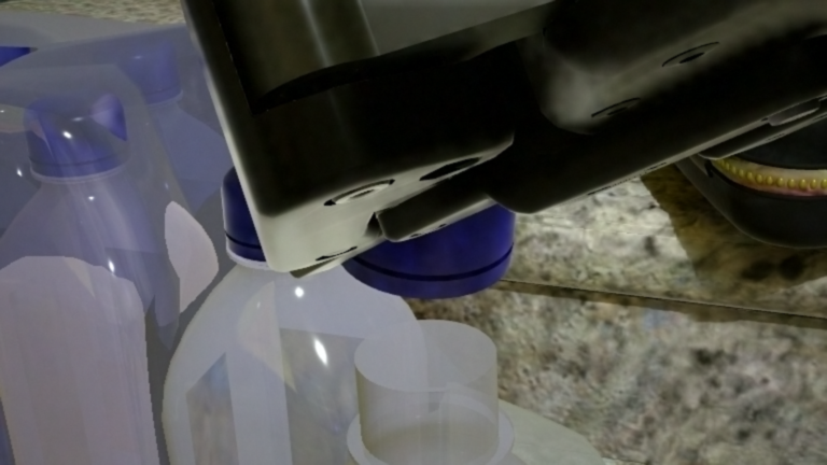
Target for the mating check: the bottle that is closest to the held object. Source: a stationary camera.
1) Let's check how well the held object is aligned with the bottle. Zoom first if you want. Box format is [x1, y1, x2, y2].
[280, 140, 600, 460]
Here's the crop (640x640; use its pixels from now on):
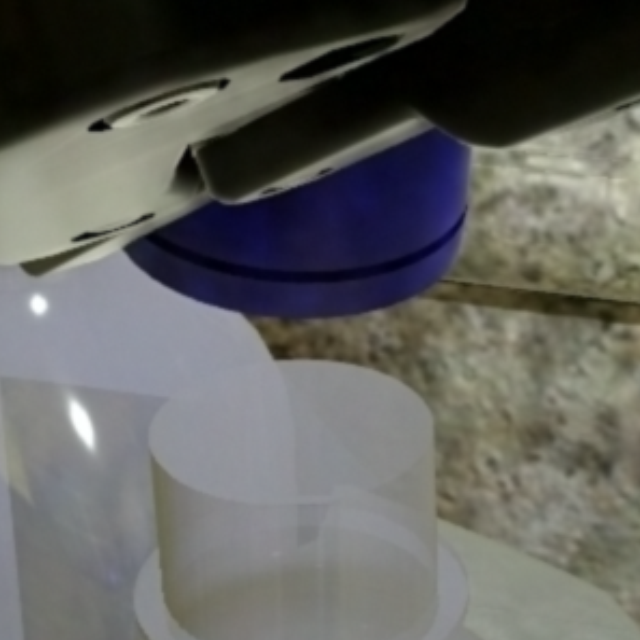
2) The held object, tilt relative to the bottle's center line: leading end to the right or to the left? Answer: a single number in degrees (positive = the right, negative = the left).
-6
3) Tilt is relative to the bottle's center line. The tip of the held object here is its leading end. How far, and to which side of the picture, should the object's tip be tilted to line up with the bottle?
6° to the right
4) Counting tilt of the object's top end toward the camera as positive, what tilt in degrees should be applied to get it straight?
-6°
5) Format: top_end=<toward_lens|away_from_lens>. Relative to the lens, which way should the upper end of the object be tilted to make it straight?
top_end=away_from_lens
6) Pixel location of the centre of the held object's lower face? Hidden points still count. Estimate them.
[287, 222]
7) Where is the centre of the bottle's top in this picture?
[290, 426]
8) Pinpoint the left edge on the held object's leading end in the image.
[110, 214]
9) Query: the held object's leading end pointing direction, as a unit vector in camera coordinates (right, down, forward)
[-0.06, 0.86, 0.50]
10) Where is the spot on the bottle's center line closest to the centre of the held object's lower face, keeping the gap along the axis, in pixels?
[282, 222]
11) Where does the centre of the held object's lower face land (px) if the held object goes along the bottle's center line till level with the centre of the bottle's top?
[295, 426]
